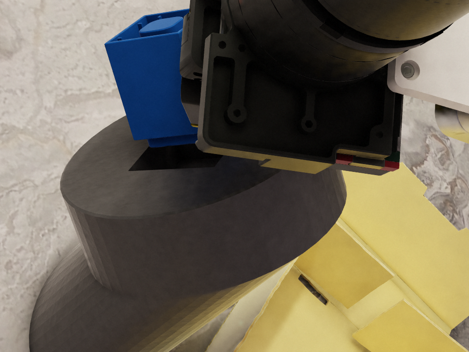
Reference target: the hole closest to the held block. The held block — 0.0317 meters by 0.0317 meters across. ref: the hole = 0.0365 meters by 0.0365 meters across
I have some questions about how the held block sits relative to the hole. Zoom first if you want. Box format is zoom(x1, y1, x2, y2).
zoom(30, 0, 290, 260)
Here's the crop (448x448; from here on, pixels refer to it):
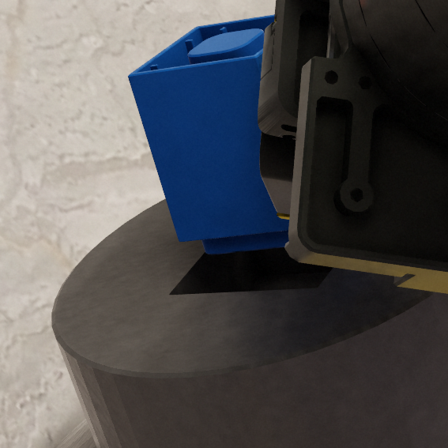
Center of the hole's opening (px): x=276, y=248
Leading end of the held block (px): x=279, y=227
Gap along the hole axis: 3.7 mm
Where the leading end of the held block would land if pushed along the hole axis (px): x=284, y=241
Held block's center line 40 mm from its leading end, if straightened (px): x=225, y=61
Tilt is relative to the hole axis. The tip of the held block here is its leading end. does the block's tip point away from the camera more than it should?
no
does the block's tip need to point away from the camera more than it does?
yes
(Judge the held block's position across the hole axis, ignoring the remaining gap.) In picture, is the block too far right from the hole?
Yes
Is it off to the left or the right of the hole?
right
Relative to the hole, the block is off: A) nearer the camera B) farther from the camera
B
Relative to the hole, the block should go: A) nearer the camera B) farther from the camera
A
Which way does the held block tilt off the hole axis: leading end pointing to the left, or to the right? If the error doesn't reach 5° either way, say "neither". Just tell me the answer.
neither
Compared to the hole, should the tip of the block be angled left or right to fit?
Right.
